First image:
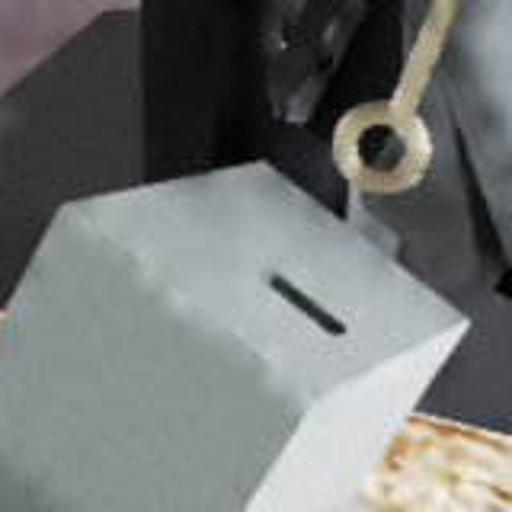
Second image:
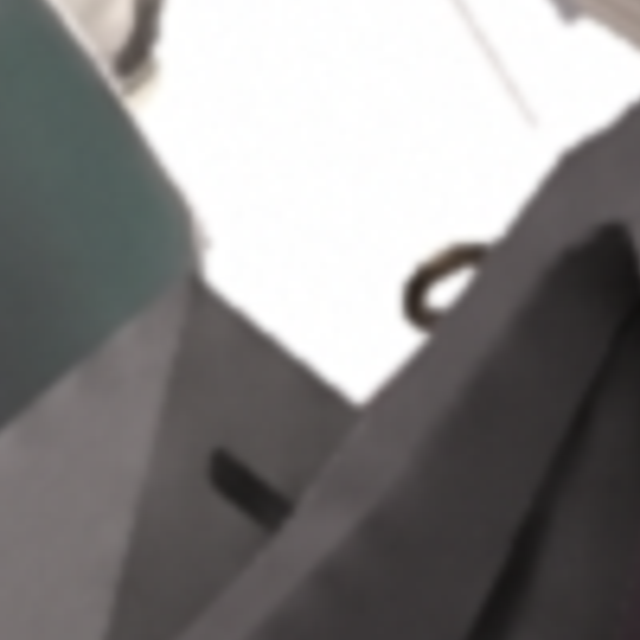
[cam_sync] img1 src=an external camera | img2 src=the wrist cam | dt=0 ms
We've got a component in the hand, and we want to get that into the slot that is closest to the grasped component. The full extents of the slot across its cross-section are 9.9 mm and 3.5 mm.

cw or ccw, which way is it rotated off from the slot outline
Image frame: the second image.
ccw

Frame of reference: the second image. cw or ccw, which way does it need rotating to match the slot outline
cw

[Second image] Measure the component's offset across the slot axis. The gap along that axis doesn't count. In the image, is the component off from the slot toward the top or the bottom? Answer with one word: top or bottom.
top

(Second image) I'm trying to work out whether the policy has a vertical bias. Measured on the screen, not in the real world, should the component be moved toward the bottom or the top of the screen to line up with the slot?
Bottom

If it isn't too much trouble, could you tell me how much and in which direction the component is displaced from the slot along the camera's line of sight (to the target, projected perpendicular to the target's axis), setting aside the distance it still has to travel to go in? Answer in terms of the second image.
3.5 mm away from the camera

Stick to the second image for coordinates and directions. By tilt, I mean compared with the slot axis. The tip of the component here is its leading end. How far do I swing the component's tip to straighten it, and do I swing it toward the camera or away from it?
7.6°, away from the camera
